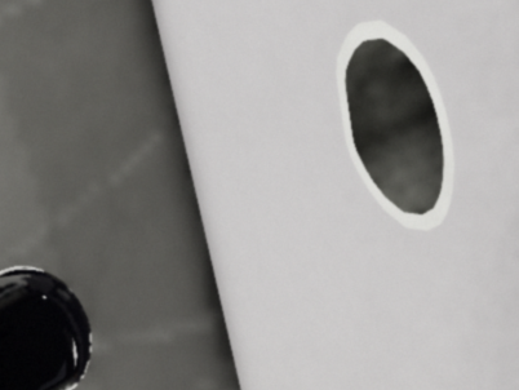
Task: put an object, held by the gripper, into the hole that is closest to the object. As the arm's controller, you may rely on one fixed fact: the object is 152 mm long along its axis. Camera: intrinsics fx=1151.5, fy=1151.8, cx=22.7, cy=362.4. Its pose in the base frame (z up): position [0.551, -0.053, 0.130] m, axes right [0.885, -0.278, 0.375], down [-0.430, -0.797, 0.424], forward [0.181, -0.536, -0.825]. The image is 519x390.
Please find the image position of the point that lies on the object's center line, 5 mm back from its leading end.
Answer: (30, 335)
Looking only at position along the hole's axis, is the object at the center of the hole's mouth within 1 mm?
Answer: no
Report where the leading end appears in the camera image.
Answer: (82, 308)
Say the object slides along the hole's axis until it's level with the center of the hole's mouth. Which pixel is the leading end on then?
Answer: (417, 146)
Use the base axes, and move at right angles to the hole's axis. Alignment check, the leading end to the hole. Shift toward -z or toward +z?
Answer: -z
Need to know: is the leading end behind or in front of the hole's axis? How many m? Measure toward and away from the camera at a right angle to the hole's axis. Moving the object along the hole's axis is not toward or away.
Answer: in front, 0.0024 m
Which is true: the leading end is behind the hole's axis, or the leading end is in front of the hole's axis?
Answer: in front
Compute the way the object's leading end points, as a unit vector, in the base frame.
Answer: [0.98, 0.12, 0.14]
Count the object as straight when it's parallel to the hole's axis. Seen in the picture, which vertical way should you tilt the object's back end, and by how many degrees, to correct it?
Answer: Up, 2°
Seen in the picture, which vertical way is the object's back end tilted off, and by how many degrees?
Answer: Down, 2°
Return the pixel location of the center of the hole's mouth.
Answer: (393, 128)
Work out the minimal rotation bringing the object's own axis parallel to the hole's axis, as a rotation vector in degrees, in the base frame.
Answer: [0, 8, -7]
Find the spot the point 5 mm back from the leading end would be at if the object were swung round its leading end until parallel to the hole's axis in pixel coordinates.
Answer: (30, 333)
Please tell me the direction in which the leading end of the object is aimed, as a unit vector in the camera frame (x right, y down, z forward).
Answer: [0.89, -0.46, 0.00]
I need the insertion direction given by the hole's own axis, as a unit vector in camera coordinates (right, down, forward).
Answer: [0.88, -0.43, 0.18]
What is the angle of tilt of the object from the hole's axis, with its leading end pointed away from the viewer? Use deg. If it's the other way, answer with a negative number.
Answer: -10
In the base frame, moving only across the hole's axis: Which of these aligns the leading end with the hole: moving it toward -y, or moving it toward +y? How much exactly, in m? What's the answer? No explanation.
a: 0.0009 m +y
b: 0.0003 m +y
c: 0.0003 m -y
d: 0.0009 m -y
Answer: a
